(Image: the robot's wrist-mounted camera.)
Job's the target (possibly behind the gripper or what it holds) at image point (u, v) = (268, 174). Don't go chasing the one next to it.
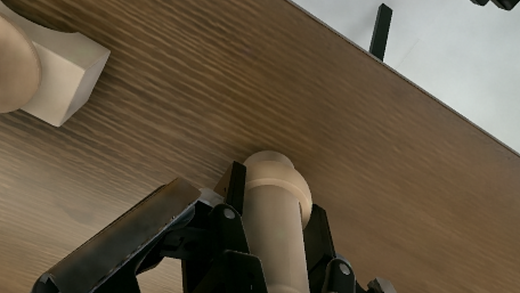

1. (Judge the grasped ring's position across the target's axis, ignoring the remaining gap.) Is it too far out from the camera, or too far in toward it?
Too far out from the camera, 1.9 mm.
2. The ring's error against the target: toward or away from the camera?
Away
